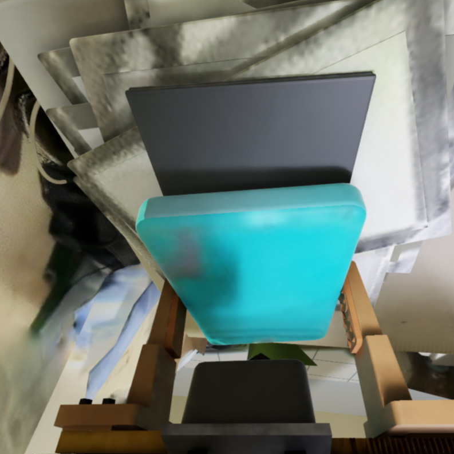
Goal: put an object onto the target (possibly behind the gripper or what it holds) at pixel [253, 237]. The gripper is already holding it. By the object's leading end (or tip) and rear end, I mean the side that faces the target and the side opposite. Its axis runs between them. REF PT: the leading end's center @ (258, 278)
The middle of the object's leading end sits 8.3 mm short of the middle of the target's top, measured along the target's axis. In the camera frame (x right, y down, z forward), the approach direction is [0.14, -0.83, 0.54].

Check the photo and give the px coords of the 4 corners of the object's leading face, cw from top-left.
(135, 196), (365, 168), (324, 322), (210, 328)

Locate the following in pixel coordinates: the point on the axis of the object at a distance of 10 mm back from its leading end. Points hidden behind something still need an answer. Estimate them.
(259, 298)

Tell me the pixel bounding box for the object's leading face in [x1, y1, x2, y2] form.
[135, 168, 365, 328]

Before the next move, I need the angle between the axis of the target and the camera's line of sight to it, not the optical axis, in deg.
46

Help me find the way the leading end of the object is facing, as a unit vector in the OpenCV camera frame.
[0.01, -0.87, 0.50]

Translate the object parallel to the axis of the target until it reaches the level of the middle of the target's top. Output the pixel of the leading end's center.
(260, 264)

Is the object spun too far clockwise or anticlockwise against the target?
anticlockwise

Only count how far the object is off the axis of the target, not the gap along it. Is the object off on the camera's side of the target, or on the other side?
the other side

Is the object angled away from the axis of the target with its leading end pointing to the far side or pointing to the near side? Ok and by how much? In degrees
3° to the near side

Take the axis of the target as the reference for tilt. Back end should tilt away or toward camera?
toward

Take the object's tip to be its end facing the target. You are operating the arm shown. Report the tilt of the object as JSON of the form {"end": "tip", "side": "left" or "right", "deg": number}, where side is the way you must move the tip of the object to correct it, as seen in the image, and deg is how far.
{"end": "tip", "side": "right", "deg": 7}

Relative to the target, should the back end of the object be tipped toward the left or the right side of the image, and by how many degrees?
Toward the left side, 7 degrees

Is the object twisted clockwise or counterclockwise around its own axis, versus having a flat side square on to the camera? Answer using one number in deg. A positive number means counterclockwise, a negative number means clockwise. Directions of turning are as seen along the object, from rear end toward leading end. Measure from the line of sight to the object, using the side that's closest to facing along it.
4
